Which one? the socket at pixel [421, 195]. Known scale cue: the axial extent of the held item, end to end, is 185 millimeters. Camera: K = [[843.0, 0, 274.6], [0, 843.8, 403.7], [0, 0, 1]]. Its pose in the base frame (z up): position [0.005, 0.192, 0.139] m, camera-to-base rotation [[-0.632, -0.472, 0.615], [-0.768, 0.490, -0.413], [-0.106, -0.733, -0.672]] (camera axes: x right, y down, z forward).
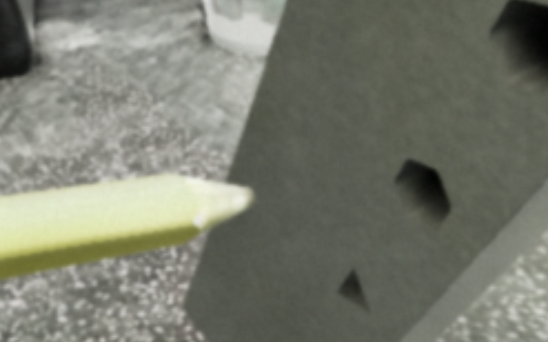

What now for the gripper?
Swing the held item's rear end 13° down in the image and 9° away from the camera, pivoting on its leading end. Move the held item 10 mm down in the image and 3 mm towards the camera. Then slide it straight in.
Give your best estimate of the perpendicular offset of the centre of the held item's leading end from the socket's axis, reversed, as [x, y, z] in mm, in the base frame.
[-8.3, 0.0, -6.4]
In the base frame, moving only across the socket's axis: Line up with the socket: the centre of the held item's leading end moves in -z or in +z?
-z
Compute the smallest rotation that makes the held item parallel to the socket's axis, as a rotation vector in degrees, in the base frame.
[-16, 0, 0]
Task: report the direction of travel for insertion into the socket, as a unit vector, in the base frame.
[0.00, -1.00, 0.00]
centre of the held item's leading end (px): (250, 196)
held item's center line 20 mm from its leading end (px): (111, 219)
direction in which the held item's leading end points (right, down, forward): [0.77, -0.27, 0.58]
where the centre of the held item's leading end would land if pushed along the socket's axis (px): (377, 133)
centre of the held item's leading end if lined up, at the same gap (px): (297, 264)
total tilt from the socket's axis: 16°
